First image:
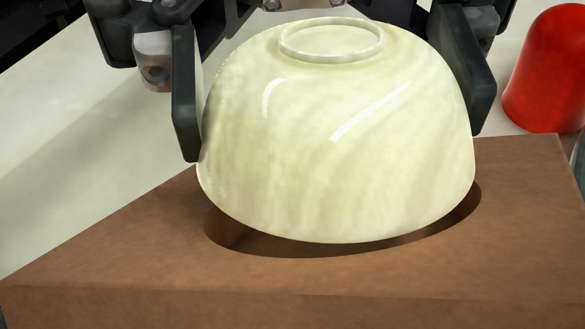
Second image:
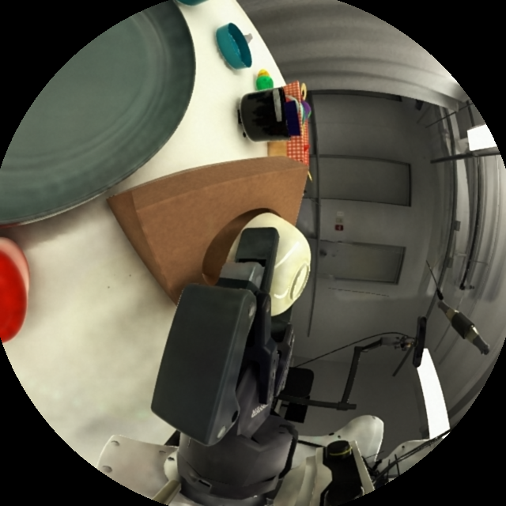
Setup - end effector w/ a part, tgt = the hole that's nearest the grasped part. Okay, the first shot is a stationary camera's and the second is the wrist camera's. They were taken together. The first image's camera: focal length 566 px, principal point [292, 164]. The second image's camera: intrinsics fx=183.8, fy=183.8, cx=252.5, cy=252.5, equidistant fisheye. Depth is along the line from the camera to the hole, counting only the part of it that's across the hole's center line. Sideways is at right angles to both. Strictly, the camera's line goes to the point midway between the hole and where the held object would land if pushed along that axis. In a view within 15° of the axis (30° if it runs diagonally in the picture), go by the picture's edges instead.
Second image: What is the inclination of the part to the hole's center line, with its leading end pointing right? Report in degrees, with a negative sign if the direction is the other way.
-20
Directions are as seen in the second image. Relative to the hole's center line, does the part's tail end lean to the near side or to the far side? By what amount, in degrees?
1° to the near side
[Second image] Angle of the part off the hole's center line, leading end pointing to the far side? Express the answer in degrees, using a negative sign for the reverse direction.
1
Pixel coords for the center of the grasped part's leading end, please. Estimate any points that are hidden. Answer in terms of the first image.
[333, 154]
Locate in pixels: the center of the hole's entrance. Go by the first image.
[337, 200]
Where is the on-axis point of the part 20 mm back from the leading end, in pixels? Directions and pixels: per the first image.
[332, 95]
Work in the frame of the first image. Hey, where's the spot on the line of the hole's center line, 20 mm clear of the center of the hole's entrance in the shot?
[329, 137]
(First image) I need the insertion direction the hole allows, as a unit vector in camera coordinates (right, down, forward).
[0.15, 0.96, 0.25]
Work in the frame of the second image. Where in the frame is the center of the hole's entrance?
[247, 253]
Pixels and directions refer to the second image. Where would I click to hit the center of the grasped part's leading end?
[258, 264]
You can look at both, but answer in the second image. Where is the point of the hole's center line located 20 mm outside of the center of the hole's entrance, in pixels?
[262, 268]
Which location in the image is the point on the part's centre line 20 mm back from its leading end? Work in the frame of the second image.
[280, 273]
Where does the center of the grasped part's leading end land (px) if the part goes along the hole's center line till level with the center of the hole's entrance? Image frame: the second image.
[247, 252]
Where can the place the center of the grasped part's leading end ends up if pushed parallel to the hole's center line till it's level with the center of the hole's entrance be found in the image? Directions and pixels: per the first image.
[339, 200]
